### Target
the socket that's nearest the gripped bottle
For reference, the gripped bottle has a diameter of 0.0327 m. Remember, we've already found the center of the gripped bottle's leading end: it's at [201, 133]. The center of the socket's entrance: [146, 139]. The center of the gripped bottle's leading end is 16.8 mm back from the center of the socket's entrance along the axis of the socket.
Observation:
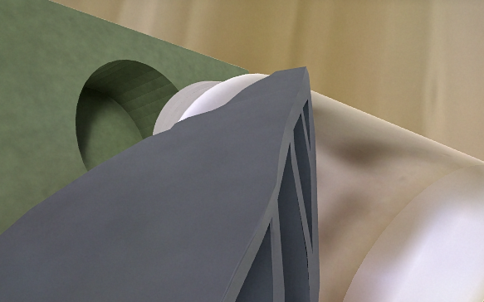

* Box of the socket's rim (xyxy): [75, 59, 201, 220]
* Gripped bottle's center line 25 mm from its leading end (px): [277, 184]
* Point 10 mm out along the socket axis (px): [177, 127]
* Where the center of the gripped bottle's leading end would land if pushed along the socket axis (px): [145, 152]

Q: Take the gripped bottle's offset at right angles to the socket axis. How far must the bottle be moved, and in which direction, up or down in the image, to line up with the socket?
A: 2.7 mm up

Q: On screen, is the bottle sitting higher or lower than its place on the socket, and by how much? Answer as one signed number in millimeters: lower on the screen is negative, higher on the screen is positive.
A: -2.7 mm

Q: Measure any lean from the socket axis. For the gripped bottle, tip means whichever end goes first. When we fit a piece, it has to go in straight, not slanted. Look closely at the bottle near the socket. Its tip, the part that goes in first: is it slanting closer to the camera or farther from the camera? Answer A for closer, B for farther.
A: B

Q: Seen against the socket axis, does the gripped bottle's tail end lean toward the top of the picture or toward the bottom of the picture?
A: Down

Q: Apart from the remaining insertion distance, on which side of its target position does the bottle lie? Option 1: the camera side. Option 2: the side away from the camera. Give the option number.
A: 1
